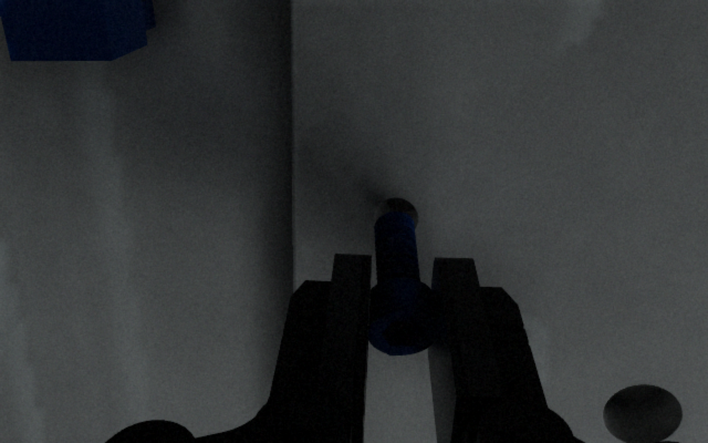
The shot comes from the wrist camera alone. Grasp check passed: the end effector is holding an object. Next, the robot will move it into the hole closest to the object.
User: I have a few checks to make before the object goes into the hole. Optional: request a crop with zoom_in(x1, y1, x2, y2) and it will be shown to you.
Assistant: zoom_in(280, 120, 500, 340)
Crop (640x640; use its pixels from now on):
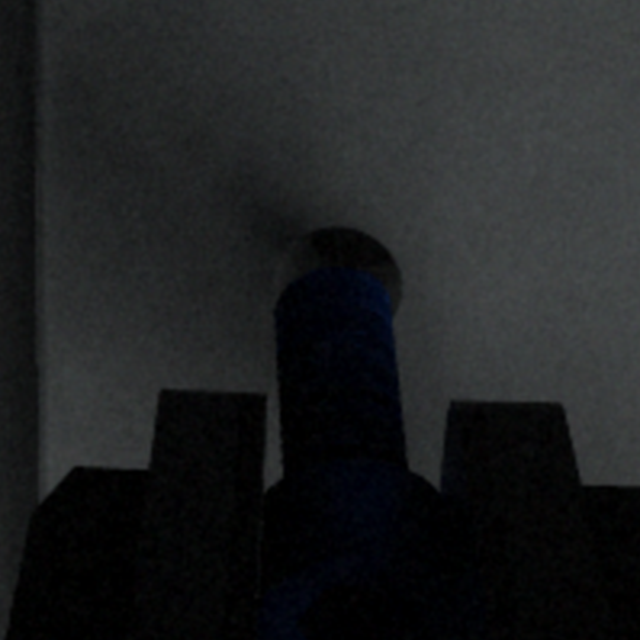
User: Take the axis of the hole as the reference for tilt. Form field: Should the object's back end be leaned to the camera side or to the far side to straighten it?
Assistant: The back end should be leaned 16° to the camera side.
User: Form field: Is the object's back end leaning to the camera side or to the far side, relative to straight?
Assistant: The back end leans 16° to the far side.
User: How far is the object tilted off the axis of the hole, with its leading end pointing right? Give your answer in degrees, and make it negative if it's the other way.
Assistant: -13
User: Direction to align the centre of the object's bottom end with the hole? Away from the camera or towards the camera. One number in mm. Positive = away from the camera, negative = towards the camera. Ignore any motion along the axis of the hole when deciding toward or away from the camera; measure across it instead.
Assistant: 0
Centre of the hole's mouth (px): (338,285)
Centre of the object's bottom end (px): (332,307)
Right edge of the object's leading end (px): (390,312)
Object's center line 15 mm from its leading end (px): (344,463)
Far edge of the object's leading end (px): (318,348)
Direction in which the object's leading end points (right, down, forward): [-0.01, -0.68, 0.73]
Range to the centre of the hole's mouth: 15.0 cm
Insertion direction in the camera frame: [0.16, -0.41, 0.90]
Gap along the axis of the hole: 5 mm
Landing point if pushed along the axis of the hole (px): (339,280)
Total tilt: 21 degrees
